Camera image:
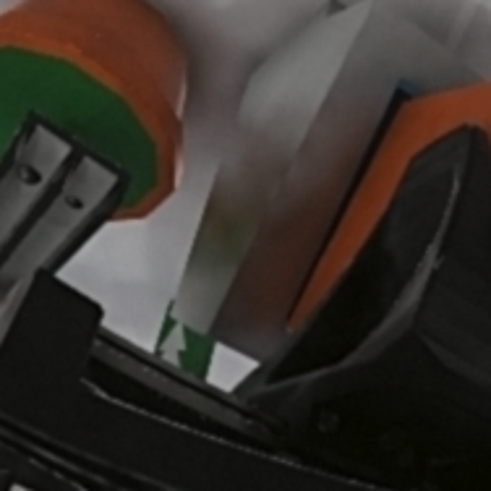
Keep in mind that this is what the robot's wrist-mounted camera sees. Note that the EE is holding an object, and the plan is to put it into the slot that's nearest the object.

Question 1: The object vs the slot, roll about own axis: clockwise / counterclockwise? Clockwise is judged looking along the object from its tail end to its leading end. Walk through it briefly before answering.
Across its leading end, its midline runs from (296, 335) to (413, 107)
Matched to the slot, that would run from (301, 337) to (409, 105)
So it's rolled about 2° clockwise
Answer: clockwise
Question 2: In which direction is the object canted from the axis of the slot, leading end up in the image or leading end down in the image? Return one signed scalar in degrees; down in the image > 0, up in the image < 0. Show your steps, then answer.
Leading end at (357, 217)
10 mm back along its center line: (376, 217)
If it were straight, that would be at (376, 217)
The difference has a component of 0.4 px up in the image
At about 3.96 px/mm, that's 0.4 / 3.96 = 0.1 mm
Its tail end leans asin(0.1 / 10) = 1° that way, so its leading end points down in the image
Answer: 1
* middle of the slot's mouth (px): (356, 206)
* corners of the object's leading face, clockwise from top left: (402, 99), (423, 115), (308, 342), (283, 328)
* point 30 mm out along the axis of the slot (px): (419, 207)
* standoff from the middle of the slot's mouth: 0.3 mm
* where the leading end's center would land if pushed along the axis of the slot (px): (356, 217)
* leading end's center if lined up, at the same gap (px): (356, 206)
